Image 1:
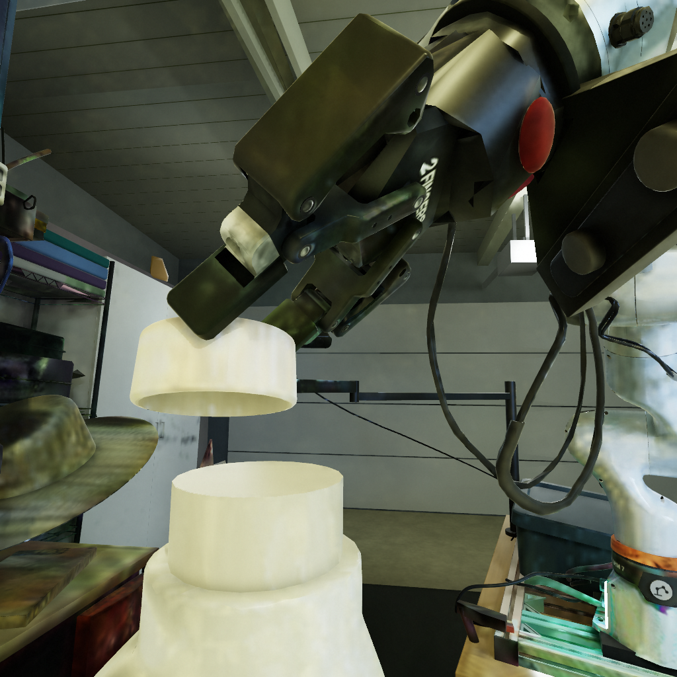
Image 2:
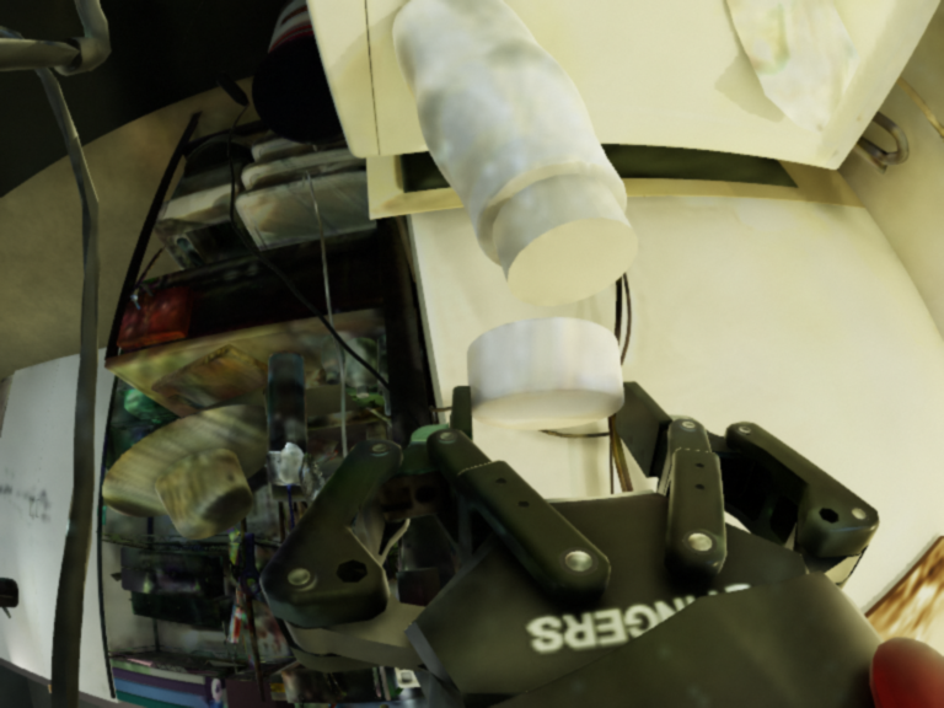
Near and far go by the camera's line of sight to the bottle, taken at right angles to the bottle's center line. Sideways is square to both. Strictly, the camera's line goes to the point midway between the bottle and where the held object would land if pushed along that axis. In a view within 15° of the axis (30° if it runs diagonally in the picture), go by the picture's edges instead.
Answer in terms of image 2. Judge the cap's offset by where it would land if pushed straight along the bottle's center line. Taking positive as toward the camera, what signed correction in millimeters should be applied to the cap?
+16.0 mm
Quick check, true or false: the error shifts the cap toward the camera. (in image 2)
False
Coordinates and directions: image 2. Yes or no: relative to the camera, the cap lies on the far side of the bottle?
Yes
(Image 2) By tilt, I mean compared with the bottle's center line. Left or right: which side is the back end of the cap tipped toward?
Left
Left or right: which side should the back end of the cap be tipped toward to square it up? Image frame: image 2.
Right
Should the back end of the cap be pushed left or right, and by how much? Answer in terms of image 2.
Right, 12°
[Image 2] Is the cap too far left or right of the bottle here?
left
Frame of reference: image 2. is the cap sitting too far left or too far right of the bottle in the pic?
too far left
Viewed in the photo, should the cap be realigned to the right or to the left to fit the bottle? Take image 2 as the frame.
Right
